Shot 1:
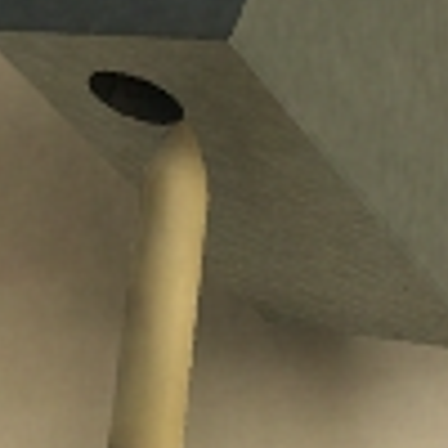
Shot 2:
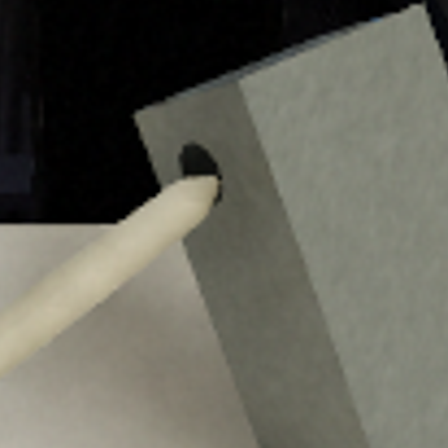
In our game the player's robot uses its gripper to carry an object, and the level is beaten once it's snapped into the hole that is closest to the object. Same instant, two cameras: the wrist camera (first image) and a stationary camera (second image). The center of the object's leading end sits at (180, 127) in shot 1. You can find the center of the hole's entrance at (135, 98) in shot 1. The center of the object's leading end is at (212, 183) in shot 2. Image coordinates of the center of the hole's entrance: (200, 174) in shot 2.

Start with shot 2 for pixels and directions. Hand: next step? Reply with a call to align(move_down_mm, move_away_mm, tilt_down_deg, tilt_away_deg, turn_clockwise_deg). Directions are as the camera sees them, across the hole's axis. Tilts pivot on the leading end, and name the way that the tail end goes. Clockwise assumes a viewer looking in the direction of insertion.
align(-1.6, 4.6, -9, 11, 0)
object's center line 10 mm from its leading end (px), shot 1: (167, 242)
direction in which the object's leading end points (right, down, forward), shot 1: [0.12, -0.94, 0.32]
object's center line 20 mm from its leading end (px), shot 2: (106, 263)
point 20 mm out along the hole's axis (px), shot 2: (69, 234)
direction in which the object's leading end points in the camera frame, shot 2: [0.64, -0.42, 0.65]
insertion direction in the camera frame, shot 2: [0.80, -0.34, 0.49]
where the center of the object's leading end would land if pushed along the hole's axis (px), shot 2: (224, 177)
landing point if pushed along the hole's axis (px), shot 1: (188, 108)
